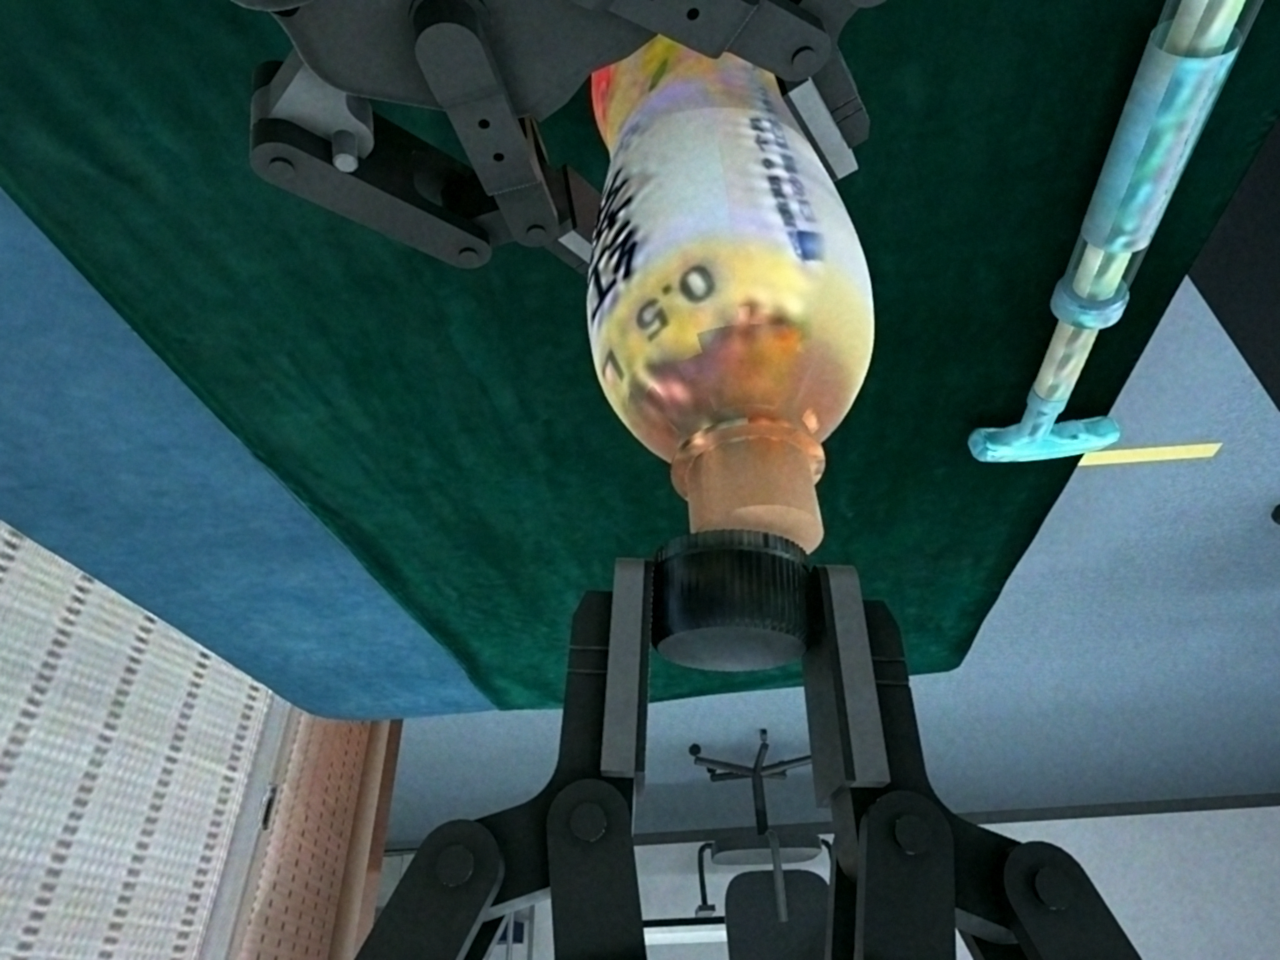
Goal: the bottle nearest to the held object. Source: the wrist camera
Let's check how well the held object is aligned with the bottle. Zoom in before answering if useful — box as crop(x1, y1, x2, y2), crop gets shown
crop(600, 420, 940, 760)
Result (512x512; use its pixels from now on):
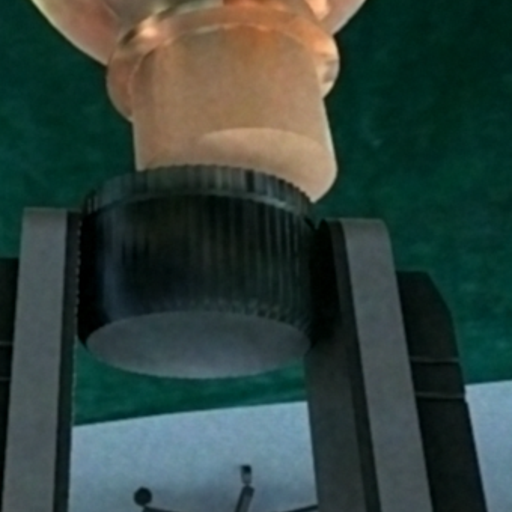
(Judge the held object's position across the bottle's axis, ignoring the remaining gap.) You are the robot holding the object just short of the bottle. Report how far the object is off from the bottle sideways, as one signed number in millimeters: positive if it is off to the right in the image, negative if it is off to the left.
-6 mm
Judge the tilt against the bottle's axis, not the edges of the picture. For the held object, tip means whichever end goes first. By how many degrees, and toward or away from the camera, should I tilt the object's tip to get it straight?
4 degrees, away from the camera.
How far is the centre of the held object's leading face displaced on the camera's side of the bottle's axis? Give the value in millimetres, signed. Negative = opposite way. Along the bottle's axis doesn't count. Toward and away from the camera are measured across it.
-3
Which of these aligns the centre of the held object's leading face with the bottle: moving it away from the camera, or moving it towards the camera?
towards
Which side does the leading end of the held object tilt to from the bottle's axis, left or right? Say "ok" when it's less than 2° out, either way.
right
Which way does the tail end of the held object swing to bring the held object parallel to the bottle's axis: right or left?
right
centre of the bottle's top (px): [236, 181]
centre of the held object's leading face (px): [194, 215]
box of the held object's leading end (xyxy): [75, 163, 313, 259]
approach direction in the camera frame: [-0.03, -0.82, 0.57]
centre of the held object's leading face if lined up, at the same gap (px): [239, 199]
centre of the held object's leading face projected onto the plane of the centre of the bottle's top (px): [192, 197]
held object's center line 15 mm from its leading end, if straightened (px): [206, 327]
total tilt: 6°
